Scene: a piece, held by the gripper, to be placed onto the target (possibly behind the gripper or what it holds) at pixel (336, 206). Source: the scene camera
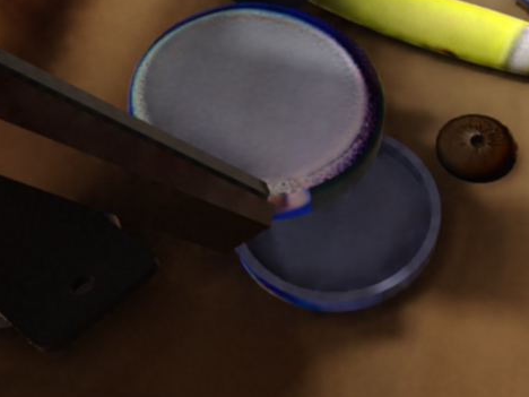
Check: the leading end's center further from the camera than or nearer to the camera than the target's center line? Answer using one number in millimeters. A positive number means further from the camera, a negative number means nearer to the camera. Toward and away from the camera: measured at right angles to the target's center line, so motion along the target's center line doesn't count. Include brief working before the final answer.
Leading end at (262, 115), target at (336, 206)
Gap along the axis ≈ 19.6 mm
Pushed straight on, it lands at (273, 176)
Its miss has a component of 36.3 px further from the camera
Scale that way ≈ 3.89 px/mm
Offset = 36.3 / 3.89 = 9.3 mm
Final answer: 9.3

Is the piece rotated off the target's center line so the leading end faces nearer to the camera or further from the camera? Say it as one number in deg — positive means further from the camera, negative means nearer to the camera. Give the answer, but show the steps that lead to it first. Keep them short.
If it were straight, the piece would be seen about 41° from end-on
It's seen about 38° from end-on
Its top leans 41 - 38 = 3° nearer to the camera, so its leading end points further from the camera
Final answer: 3

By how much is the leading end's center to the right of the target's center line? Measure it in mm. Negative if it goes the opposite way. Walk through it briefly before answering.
Leading end at (262, 115), target at (336, 206)
Gap along the axis ≈ 19.6 mm
Pushed straight on, it lands at (273, 176)
Its miss has a component of 58.6 px to the left
Scale that way ≈ 4.77 px/mm
Offset = 58.6 / 4.77 = 12.3 mm
Final answer: -12.3

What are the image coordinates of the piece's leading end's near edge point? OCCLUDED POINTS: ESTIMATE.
(272, 220)

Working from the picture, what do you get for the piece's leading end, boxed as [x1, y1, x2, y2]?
[133, 23, 382, 219]

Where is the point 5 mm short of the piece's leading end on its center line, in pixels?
(261, 98)

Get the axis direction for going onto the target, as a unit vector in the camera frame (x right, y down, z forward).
[-0.08, 0.48, 0.87]

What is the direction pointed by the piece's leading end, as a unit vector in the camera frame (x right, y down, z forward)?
[-0.16, 0.44, 0.88]
